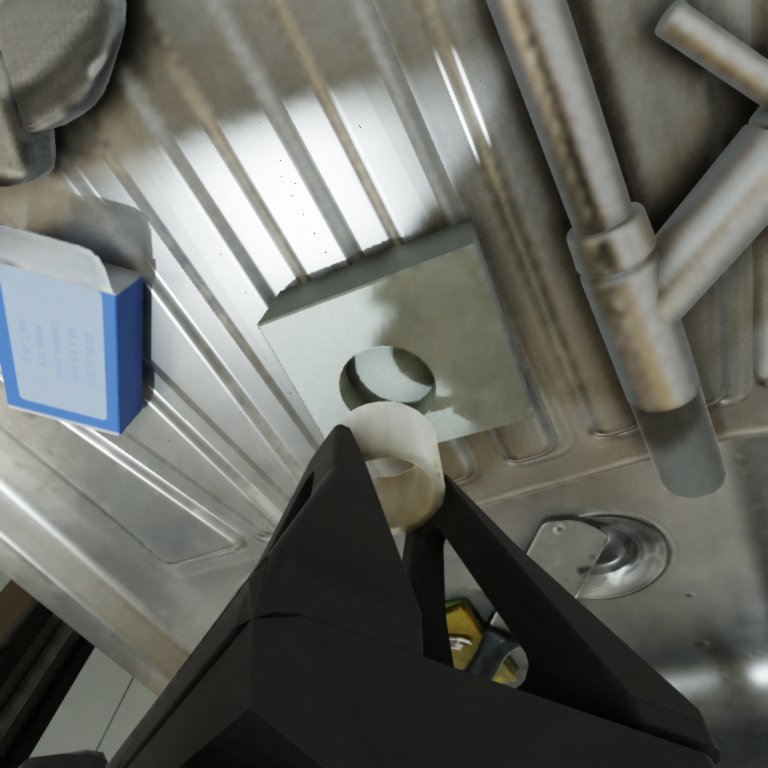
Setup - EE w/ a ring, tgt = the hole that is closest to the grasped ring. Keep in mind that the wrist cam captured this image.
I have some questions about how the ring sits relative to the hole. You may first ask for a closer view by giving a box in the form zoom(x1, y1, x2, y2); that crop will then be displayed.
zoom(280, 300, 510, 530)
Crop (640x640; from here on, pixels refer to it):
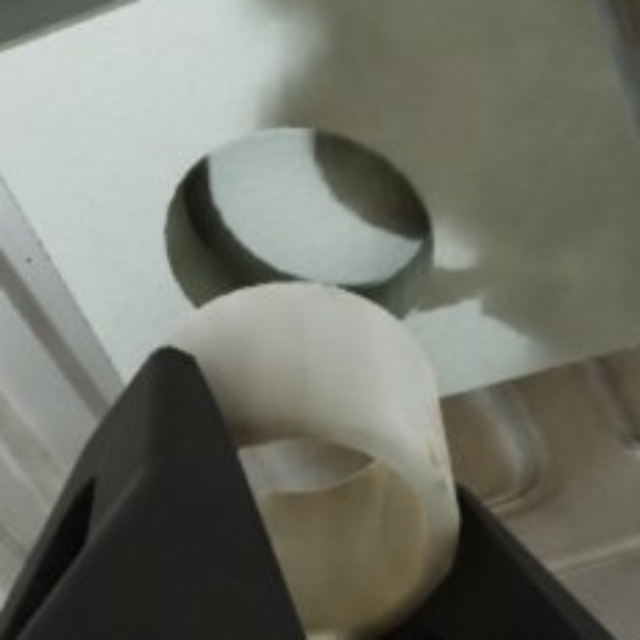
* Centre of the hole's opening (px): [298, 247]
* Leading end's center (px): [288, 399]
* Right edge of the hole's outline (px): [432, 270]
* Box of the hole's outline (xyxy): [164, 128, 433, 354]
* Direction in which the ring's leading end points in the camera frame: [-0.03, -0.54, 0.84]
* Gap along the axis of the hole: 28 mm
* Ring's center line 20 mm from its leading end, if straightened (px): [264, 541]
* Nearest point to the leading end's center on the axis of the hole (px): [270, 397]
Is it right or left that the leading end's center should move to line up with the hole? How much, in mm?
Left, 2 mm
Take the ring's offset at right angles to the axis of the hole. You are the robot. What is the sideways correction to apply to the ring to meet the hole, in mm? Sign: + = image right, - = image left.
-2 mm
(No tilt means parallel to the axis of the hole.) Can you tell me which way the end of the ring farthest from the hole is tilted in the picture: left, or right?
Right
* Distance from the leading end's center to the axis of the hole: 2 mm
